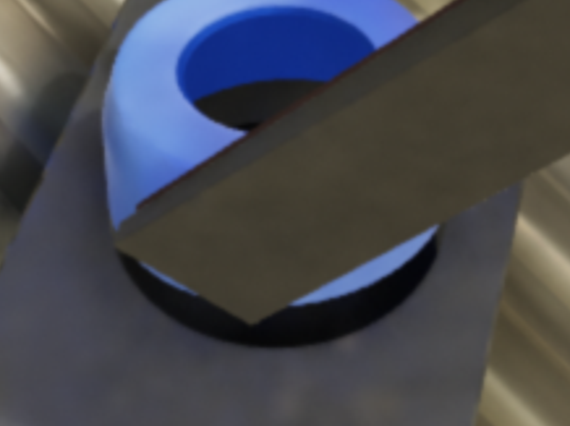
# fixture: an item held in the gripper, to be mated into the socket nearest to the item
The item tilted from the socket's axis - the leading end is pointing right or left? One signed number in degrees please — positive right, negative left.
5
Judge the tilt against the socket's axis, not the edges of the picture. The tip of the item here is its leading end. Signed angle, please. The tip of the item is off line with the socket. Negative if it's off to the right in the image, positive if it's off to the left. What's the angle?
-5°
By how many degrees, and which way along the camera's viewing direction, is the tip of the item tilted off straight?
11° toward the camera
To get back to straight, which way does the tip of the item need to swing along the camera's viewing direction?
Away from the camera
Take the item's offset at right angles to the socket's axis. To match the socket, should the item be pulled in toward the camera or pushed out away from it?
Pushed out
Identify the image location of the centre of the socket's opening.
(284, 201)
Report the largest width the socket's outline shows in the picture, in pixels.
338
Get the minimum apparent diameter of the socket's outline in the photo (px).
275
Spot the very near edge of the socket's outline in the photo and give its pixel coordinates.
(272, 348)
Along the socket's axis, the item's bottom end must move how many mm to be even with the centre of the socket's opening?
7.3 mm
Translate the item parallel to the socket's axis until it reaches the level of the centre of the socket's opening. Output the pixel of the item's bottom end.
(283, 208)
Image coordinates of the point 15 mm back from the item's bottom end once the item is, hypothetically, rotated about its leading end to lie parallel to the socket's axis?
(290, 117)
